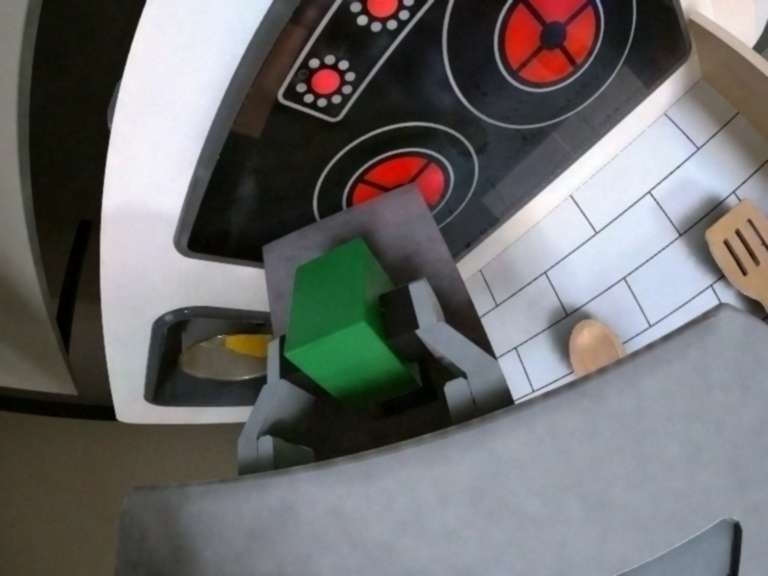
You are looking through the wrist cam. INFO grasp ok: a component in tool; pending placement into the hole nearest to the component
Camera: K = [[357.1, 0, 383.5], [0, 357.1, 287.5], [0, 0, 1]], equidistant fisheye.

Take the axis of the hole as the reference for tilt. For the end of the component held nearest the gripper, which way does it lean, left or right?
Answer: left

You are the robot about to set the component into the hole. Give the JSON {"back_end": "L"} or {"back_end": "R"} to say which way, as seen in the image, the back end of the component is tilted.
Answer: {"back_end": "L"}

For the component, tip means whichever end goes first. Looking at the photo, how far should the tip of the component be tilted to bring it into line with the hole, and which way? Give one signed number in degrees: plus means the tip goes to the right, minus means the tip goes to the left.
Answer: -13°

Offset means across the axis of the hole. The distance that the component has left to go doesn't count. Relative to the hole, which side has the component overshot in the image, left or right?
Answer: Right

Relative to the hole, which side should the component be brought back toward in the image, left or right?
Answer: Left

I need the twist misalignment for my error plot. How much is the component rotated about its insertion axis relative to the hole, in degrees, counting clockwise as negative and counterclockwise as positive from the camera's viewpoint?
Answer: -4°

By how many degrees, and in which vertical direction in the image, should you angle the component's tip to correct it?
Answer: 18° up
